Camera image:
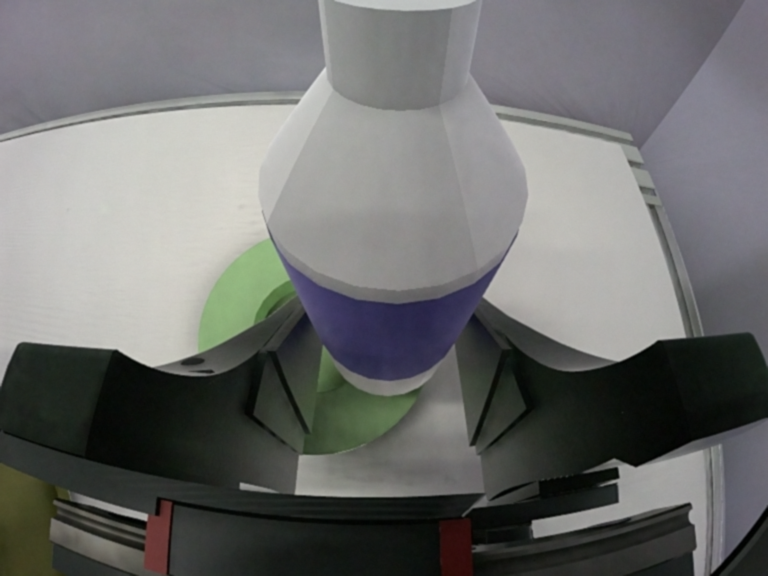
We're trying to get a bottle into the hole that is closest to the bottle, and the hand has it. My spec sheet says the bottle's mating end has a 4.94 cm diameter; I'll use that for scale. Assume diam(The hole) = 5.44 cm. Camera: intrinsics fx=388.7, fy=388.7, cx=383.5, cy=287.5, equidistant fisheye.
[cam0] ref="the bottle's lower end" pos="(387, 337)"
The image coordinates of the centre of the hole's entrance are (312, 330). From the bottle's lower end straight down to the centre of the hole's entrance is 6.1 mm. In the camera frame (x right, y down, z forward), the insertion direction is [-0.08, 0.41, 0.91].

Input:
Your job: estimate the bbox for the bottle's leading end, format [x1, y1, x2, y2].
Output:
[328, 283, 445, 396]

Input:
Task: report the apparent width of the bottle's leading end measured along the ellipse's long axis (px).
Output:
117 px

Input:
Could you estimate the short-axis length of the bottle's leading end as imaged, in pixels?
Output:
111 px

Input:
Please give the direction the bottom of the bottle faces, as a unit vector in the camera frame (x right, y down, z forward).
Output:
[0.00, 0.41, 0.91]

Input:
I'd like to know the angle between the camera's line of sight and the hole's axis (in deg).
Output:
19°

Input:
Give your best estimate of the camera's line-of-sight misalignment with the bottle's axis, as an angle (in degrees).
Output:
17°

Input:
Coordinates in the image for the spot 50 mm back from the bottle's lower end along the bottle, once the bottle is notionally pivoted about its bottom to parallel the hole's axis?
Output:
(401, 289)

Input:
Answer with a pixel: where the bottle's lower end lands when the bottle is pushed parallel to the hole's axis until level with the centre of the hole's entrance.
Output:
(386, 341)

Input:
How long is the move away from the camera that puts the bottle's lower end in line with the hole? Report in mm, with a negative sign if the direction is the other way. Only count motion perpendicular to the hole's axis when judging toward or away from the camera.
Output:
6

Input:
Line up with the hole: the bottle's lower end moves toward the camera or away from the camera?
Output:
away

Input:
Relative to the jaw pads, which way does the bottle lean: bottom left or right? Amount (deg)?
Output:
left, 1°

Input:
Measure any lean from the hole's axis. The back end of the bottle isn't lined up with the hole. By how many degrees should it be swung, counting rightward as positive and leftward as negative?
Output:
+4°

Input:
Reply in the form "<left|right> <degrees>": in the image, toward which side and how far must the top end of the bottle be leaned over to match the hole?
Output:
right 4

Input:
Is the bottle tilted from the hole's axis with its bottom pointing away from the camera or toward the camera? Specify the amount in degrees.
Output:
0°

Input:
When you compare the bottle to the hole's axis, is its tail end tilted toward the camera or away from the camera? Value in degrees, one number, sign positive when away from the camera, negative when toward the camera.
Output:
0

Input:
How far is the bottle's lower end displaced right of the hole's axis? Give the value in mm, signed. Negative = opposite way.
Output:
32

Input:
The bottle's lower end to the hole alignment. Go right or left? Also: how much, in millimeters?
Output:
left, 32 mm
